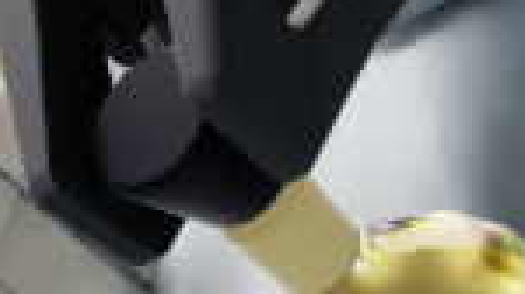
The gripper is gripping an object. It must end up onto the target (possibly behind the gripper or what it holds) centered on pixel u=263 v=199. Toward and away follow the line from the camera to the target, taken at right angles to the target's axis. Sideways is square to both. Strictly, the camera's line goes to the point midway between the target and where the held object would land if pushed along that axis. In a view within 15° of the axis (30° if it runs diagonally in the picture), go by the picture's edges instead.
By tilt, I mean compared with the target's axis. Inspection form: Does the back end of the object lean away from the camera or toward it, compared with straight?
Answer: The back end leans 21° toward the camera.
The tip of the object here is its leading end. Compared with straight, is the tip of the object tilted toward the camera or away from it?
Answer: The tip is tilted 21° away from the camera.
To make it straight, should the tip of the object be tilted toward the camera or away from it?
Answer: The tip should be tilted 21° toward the camera.
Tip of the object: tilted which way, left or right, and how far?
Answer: 13° to the right
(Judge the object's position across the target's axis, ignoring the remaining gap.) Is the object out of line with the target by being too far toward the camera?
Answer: Yes
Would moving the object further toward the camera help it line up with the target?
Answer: No
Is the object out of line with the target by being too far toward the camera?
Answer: Yes
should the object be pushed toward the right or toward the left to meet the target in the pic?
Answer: toward the left
